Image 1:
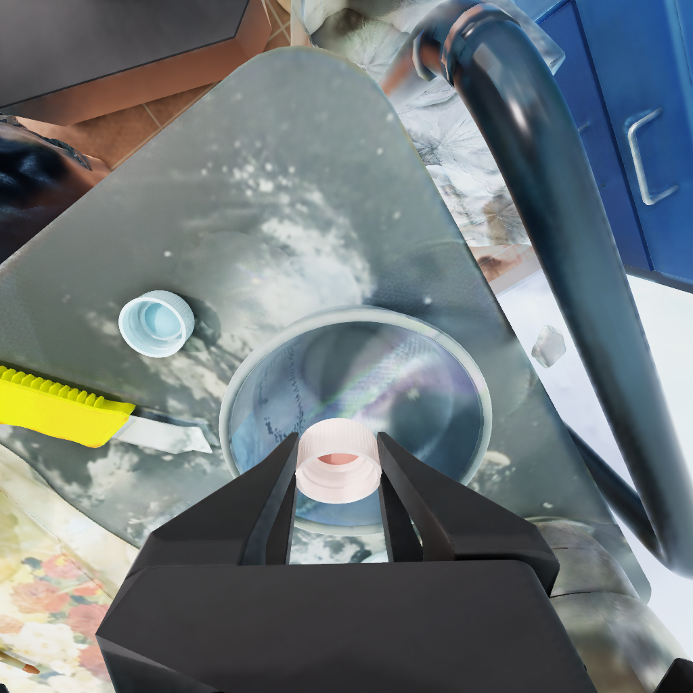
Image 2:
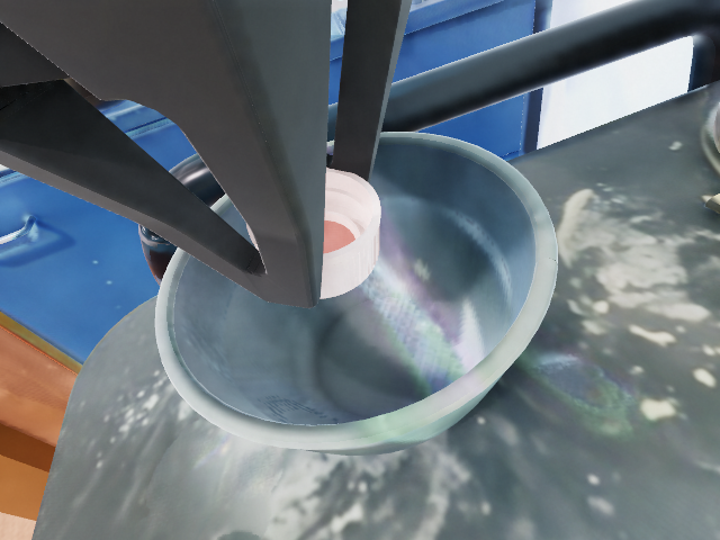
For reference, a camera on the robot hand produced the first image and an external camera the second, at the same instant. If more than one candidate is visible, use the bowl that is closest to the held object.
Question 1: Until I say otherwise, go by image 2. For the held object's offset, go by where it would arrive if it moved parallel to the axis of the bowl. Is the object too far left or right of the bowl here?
left

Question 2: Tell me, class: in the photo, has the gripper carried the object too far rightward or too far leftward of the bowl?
It has carried it too far leftward.

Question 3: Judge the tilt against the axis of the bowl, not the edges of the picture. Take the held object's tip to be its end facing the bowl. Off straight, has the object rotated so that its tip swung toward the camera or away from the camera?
Away from the camera

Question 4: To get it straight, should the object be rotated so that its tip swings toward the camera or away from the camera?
Toward the camera

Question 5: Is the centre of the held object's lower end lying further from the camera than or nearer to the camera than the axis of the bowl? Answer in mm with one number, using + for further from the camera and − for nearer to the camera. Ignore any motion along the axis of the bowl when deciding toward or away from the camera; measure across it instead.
-5.7

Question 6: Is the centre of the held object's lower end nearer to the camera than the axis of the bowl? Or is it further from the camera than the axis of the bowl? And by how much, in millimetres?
5.7 mm nearer
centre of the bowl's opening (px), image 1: (357, 441)
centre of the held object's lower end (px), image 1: (337, 443)
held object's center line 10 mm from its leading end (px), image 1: (338, 464)
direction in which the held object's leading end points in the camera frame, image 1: [-0.04, -0.57, 0.82]
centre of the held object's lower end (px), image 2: (321, 253)
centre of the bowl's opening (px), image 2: (339, 239)
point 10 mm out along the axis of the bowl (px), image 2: (329, 213)
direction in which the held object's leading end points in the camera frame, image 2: [0.04, 0.61, 0.79]
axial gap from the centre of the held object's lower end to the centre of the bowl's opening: 2.9 mm
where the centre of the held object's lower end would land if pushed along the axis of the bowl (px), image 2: (324, 261)
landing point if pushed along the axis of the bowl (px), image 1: (337, 438)

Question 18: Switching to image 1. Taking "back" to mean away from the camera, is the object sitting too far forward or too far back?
too far forward
